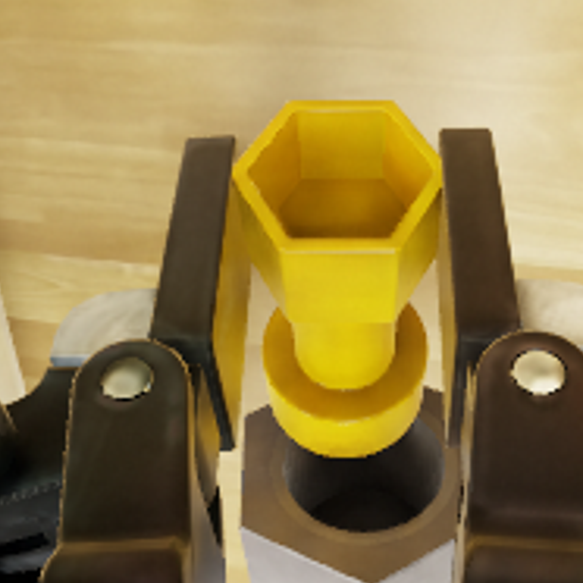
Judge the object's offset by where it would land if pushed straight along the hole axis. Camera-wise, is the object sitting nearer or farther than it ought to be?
farther
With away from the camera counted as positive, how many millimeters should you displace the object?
-13 mm
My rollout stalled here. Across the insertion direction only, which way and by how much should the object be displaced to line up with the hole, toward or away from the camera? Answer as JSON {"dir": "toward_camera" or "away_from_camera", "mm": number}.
{"dir": "toward_camera", "mm": 13}
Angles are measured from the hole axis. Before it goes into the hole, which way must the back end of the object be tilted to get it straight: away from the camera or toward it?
The back end must be tilted 15.5° away from the camera.
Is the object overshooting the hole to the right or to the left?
left
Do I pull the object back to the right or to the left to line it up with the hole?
right
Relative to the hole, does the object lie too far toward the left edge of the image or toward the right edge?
It lies too far toward the left edge.
